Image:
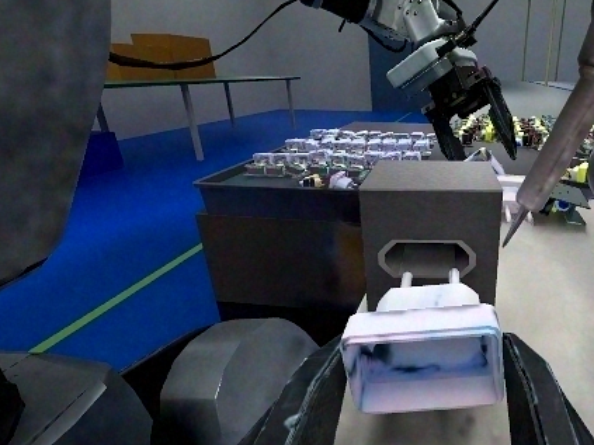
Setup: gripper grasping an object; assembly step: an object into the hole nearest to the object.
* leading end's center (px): [430, 272]
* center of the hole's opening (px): [427, 259]
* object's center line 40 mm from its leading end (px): [425, 350]
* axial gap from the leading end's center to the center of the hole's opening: 9.4 mm
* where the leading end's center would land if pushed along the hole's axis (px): [431, 259]
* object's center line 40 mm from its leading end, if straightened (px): [425, 350]
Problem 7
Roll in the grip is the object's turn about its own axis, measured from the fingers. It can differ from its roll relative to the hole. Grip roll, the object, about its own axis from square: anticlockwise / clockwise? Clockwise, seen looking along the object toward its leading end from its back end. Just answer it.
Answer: anticlockwise
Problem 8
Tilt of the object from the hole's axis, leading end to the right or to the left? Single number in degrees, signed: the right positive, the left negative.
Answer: 0
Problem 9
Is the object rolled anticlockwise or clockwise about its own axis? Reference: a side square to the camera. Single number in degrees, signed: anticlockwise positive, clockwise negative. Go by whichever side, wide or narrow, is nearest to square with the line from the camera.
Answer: 9
